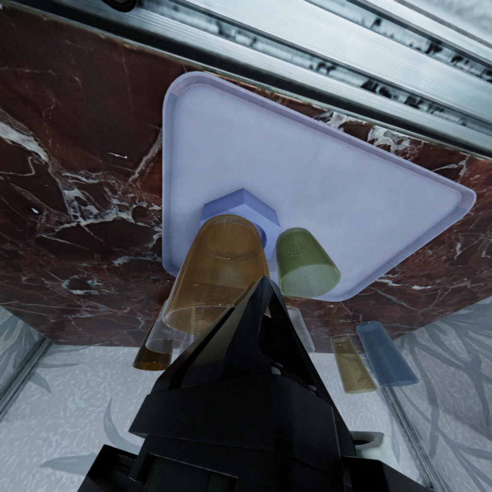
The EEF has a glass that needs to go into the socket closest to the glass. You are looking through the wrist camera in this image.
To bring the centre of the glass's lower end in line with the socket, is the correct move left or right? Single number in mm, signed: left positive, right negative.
-10.7
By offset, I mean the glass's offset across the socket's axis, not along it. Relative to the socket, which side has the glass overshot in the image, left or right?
Left
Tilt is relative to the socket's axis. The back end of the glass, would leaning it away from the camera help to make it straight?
No
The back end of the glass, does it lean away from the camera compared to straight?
Yes
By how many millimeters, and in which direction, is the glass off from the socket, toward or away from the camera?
24.3 mm toward the camera
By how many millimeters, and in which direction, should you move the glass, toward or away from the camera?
24.3 mm away from the camera
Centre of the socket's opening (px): [239, 242]
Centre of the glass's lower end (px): [229, 234]
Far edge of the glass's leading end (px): [230, 251]
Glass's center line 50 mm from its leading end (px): [226, 275]
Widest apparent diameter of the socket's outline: 56 px
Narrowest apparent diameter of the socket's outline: 41 px
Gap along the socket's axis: 15.0 mm
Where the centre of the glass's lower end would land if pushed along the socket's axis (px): [230, 226]
